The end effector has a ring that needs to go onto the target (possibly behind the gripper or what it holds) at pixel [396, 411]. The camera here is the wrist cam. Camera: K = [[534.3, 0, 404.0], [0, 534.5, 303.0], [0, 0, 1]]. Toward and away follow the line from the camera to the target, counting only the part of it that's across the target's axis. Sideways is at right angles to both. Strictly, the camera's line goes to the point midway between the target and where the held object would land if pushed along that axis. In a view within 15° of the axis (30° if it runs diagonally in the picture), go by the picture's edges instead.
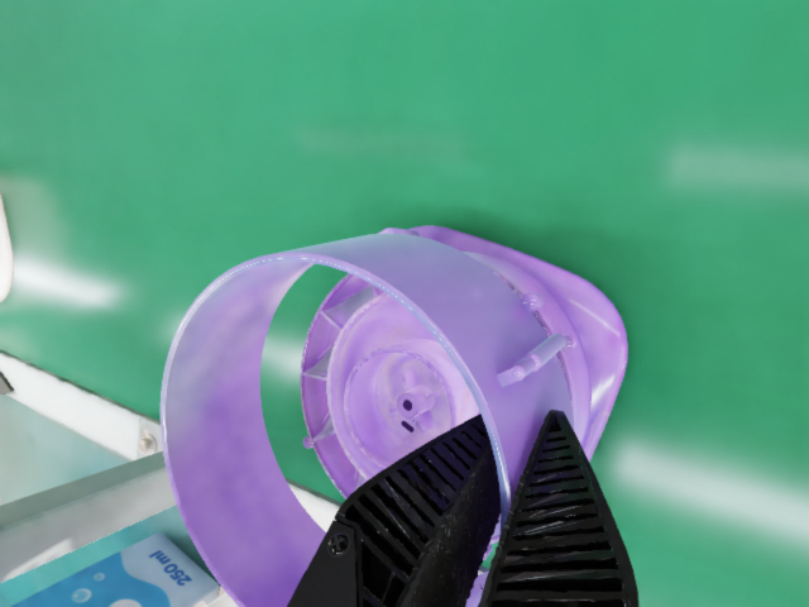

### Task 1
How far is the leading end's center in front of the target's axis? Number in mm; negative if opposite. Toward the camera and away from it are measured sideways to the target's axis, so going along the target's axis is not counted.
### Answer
8
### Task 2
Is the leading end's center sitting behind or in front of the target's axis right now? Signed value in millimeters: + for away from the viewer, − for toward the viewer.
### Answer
-8
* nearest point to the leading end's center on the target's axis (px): [373, 422]
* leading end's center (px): [390, 413]
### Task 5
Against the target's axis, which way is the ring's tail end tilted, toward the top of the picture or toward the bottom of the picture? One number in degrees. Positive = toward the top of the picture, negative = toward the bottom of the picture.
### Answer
-2.7
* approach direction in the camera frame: [0.48, -0.07, 0.87]
